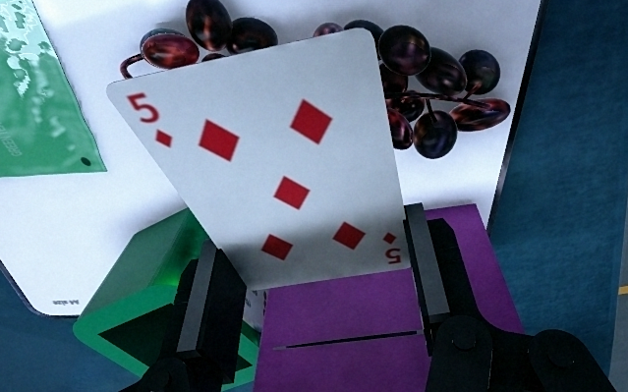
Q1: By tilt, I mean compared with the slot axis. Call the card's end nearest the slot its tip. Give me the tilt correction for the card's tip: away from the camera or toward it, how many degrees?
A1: Toward the camera, 7°
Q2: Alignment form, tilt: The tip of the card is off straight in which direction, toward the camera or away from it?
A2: The tip is off straight by 7° away from the camera.
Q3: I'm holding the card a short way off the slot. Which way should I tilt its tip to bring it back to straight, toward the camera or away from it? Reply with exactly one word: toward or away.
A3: toward
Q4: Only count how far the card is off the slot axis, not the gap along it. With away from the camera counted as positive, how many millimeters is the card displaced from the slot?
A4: -14 mm
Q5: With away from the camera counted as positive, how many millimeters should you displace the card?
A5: 14 mm
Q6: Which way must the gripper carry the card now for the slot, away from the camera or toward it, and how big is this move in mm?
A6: Away from the camera, 14 mm.
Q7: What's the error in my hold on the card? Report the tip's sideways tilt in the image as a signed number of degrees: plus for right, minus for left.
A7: 4°
